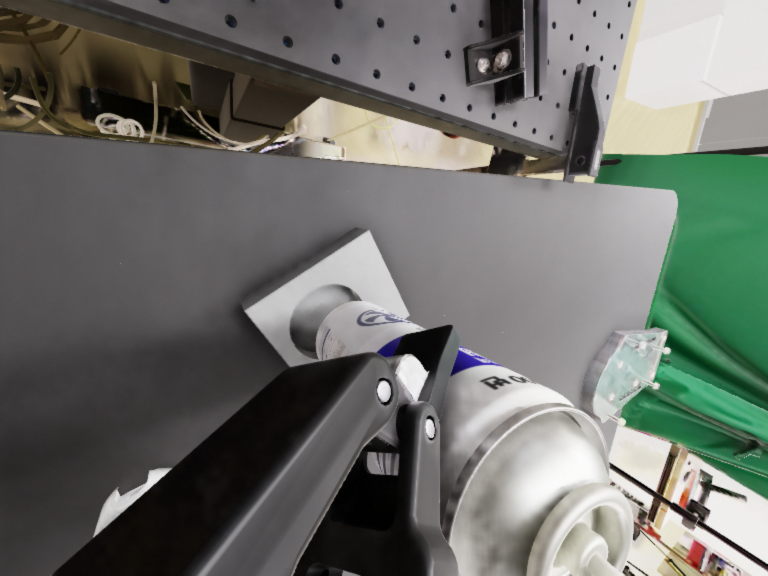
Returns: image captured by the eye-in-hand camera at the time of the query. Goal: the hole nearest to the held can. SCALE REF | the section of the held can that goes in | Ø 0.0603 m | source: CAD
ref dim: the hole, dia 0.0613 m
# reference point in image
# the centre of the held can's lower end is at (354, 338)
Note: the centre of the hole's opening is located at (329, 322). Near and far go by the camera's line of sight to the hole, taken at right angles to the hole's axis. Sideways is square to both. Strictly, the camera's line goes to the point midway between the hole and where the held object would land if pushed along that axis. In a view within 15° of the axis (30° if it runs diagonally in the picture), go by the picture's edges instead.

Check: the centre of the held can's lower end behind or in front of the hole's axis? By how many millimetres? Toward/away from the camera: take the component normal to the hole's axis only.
Behind, 17 mm

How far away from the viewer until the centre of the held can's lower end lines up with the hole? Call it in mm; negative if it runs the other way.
-17

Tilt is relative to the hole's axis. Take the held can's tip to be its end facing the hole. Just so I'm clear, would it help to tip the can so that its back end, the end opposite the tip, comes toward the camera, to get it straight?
No
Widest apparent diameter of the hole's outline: 81 px
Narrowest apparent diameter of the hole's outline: 69 px
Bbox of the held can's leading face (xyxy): [316, 301, 389, 375]
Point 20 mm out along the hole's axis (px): (340, 332)
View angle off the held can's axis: 23 deg
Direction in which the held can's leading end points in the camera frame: [-0.38, -0.12, 0.92]
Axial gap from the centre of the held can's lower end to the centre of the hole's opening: 13 mm
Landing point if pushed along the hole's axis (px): (347, 332)
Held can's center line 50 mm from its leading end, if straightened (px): (387, 369)
